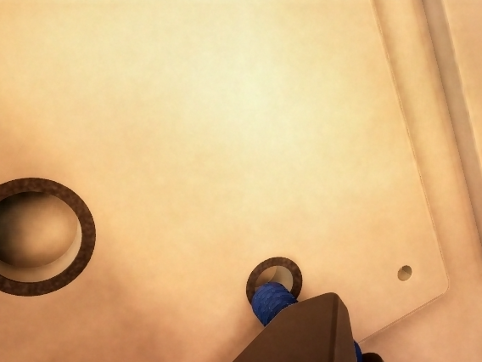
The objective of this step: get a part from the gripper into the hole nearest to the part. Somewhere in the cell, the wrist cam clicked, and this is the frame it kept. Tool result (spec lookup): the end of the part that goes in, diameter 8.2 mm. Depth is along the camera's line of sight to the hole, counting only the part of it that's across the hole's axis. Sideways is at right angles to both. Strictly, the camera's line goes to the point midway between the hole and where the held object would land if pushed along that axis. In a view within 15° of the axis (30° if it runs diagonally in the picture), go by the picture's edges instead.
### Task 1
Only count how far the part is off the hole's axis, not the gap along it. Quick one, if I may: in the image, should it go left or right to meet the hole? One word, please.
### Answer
right
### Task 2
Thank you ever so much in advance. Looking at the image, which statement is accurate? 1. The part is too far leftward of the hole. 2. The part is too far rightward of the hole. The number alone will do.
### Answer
1
